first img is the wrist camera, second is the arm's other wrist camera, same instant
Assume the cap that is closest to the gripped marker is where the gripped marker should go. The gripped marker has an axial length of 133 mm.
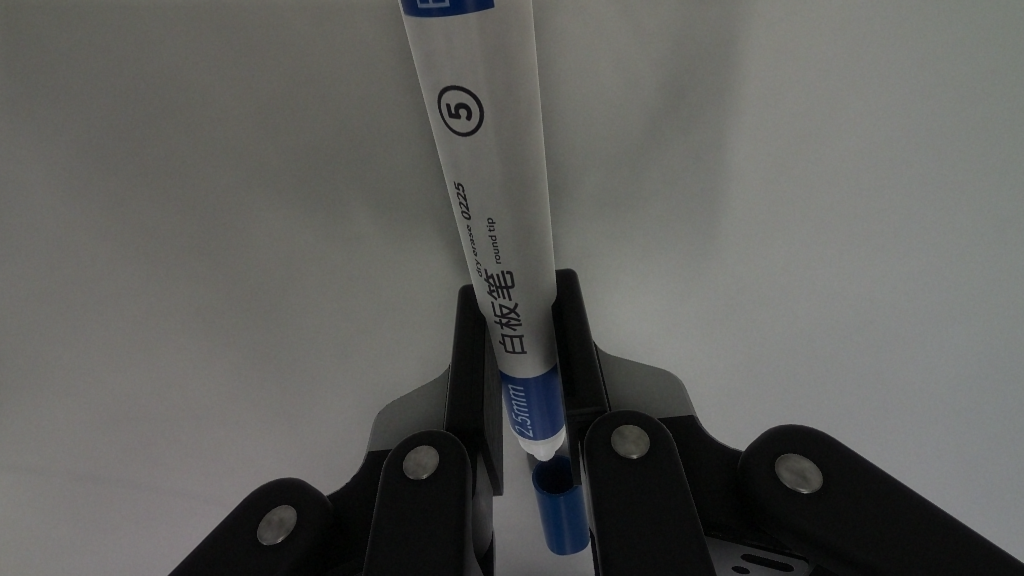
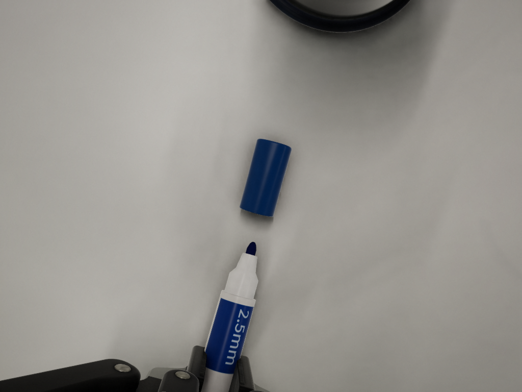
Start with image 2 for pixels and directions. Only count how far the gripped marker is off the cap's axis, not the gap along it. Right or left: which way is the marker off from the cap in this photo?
It's off to the right.
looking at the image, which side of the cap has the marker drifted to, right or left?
right
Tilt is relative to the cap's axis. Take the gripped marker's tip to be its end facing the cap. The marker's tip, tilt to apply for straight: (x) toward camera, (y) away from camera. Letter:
x
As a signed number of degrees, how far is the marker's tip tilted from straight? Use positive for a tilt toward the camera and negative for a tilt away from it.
-14°
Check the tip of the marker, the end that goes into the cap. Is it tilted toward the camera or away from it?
Away from it
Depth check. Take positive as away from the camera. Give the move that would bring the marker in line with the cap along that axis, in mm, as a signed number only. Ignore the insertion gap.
+3.6
